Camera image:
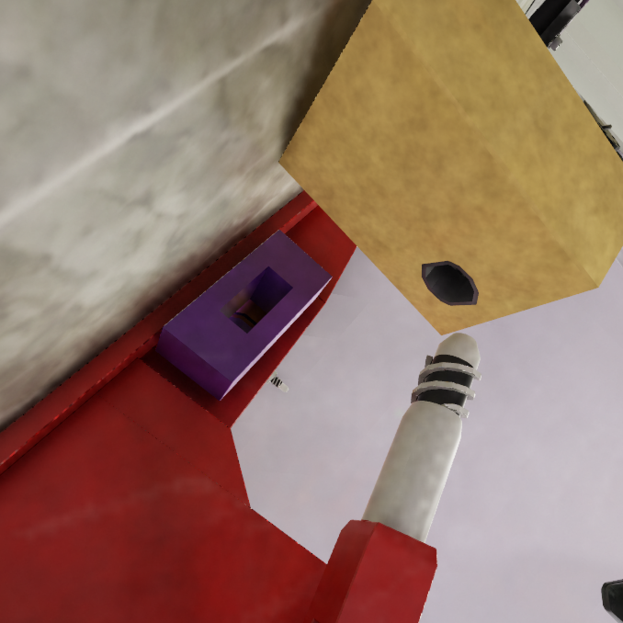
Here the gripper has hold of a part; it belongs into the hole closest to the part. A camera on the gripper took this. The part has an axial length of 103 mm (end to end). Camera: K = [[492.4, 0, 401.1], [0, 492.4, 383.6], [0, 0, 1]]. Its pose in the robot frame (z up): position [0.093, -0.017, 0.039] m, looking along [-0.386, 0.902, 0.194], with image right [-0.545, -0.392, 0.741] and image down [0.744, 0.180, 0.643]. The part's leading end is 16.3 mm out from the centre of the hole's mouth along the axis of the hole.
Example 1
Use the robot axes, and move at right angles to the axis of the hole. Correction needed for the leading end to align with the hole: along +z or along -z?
-z
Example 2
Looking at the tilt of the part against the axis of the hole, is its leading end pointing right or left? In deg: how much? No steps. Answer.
Left, 13°
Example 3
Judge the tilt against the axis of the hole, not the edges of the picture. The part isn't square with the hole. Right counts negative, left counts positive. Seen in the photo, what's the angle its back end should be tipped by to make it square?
13°
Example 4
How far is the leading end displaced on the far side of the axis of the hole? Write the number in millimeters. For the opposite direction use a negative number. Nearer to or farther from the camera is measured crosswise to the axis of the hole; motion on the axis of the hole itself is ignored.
-7.9
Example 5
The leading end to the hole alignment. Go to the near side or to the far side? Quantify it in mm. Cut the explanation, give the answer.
Far side, 7.9 mm
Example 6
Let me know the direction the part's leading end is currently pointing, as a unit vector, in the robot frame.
[-0.98, 0.04, -0.22]
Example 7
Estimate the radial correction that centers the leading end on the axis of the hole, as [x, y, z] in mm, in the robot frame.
[0.0, 10.2, -9.9]
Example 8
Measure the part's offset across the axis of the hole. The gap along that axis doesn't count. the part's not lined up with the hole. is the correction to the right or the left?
to the left
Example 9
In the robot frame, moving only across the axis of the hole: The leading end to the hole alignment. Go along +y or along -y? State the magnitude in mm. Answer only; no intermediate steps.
+y, 10.2 mm
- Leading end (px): (464, 339)
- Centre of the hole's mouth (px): (449, 284)
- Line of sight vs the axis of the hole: 55°
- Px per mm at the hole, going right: 3.6
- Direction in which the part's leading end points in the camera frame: [0.35, -0.86, 0.37]
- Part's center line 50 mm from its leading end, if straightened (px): (346, 507)
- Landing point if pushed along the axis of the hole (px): (494, 295)
